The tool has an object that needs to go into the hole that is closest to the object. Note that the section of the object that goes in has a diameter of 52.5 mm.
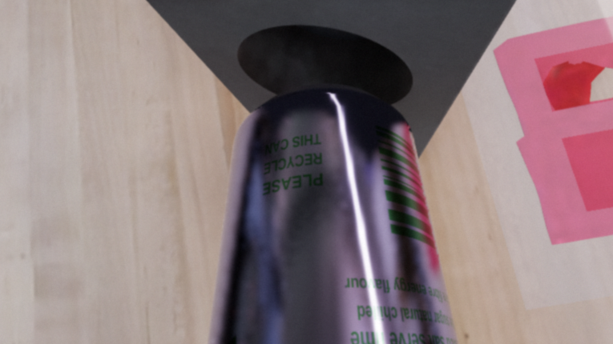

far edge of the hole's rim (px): (318, 107)
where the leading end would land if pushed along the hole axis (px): (332, 79)
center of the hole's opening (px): (323, 77)
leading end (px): (321, 135)
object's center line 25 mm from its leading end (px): (324, 208)
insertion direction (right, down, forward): [0.18, -0.97, 0.16]
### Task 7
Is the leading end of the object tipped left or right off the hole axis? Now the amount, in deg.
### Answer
10 deg left
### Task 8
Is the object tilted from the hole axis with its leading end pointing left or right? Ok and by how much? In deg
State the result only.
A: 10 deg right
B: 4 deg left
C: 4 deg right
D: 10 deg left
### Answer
D
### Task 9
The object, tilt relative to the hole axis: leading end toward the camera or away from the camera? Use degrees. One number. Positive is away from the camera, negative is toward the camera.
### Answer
23
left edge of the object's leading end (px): (247, 132)
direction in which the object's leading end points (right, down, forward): [-0.01, -0.84, 0.54]
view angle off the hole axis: 65 deg
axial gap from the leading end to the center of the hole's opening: 19 mm
